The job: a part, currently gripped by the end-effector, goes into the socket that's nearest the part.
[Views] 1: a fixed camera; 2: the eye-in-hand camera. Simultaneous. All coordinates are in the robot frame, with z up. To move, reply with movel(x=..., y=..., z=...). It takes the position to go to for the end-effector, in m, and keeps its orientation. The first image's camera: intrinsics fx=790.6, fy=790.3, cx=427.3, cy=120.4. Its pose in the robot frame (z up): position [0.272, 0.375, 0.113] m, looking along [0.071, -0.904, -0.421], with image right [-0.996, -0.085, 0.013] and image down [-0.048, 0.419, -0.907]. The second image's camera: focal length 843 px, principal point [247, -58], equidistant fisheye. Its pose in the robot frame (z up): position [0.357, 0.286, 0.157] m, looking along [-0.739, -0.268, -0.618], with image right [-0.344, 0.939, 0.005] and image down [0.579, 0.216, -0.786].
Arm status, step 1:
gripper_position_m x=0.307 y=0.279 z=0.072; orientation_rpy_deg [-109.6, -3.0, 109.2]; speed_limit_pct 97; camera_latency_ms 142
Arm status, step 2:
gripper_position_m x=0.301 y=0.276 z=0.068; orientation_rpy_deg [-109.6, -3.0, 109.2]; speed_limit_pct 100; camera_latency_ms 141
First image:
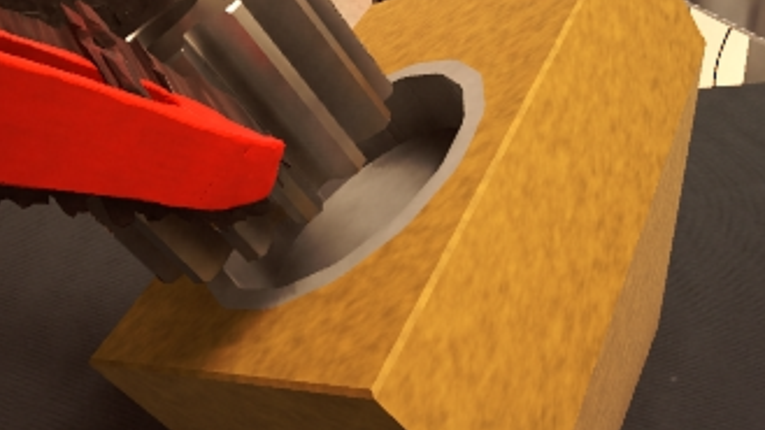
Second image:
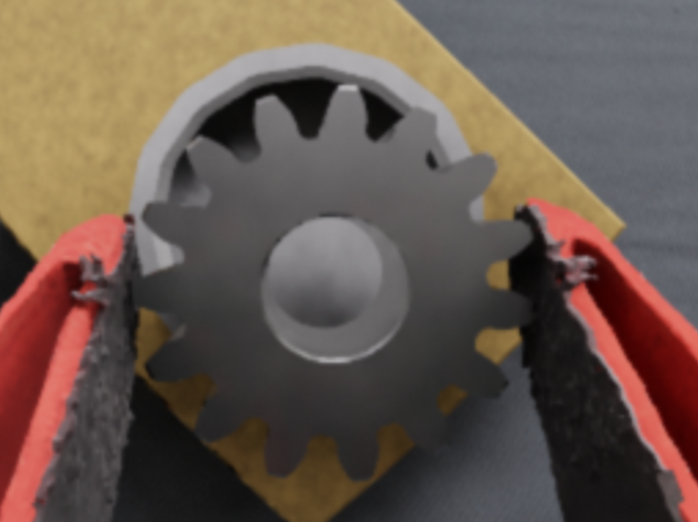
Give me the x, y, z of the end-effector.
x=0.301 y=0.276 z=0.068

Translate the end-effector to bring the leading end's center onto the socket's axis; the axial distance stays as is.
movel(x=0.296, y=0.272, z=0.072)

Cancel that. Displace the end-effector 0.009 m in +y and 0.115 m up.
movel(x=0.301, y=0.285, z=0.183)

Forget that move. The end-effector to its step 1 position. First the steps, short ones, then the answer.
Now at x=0.301 y=0.276 z=0.068
Move by x=0.006 y=0.003 z=0.004
x: 0.301 + 0.006 = 0.307
y: 0.276 + 0.003 = 0.279
z: 0.068 + 0.004 = 0.072
Answer: movel(x=0.307, y=0.279, z=0.072)
